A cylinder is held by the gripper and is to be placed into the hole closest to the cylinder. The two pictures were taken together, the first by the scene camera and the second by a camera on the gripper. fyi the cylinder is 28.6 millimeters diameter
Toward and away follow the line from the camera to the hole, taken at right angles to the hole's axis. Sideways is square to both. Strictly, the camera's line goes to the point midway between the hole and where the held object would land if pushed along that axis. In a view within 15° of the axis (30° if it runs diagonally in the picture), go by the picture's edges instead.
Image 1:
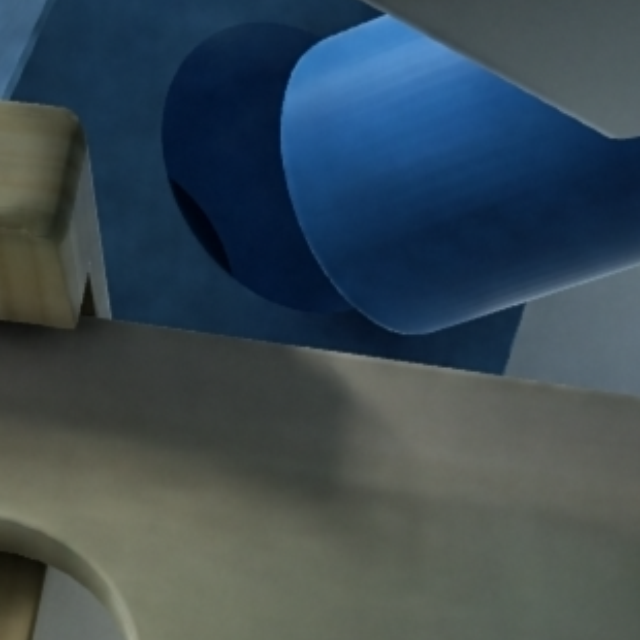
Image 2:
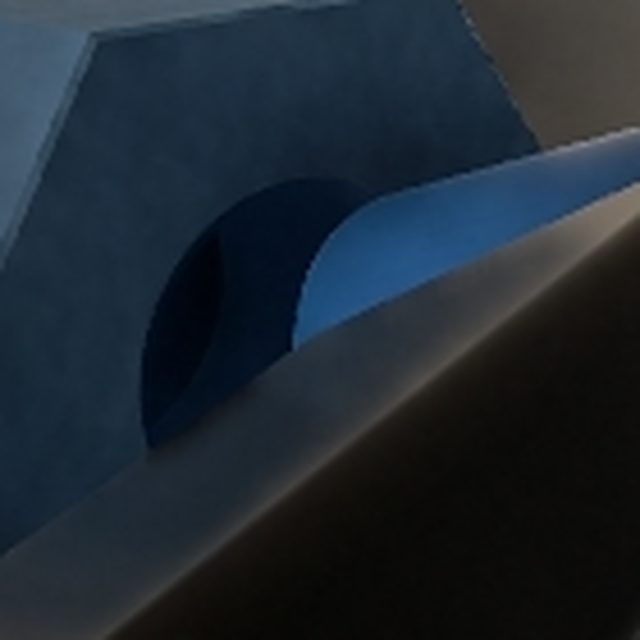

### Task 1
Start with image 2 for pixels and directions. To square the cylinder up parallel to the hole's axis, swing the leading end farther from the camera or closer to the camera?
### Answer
Farther
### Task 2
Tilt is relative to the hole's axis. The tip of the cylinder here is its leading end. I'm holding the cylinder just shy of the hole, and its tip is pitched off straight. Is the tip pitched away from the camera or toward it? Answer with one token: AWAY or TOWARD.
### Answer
TOWARD
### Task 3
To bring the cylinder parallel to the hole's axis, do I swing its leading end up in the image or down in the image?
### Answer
Up
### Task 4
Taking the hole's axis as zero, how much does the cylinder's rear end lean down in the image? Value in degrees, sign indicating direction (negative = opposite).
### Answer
-19
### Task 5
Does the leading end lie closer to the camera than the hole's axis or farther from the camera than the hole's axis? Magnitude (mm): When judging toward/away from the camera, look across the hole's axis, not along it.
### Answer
5.3 mm farther
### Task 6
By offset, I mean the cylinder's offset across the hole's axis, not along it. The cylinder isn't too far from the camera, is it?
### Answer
Yes, it is.
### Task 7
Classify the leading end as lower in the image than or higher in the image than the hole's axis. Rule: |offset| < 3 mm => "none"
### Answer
none
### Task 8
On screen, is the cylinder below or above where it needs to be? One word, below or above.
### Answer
above
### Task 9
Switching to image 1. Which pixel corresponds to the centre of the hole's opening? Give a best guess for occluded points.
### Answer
(296, 165)
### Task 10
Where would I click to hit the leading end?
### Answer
(370, 188)
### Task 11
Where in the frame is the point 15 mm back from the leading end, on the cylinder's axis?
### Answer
(505, 140)
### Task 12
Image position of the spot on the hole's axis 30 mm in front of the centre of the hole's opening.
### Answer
(484, 45)
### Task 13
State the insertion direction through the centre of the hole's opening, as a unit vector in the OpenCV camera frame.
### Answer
[-0.59, 0.34, 0.73]
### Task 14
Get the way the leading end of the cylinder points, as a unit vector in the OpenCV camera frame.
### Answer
[-0.82, 0.29, 0.50]
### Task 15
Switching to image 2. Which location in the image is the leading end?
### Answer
(423, 374)
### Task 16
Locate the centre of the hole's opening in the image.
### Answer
(303, 361)
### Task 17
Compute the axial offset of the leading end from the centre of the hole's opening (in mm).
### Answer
8.3
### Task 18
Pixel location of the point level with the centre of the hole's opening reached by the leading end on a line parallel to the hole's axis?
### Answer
(361, 357)
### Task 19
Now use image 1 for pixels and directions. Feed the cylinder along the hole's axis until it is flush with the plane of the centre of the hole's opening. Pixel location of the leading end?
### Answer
(321, 218)
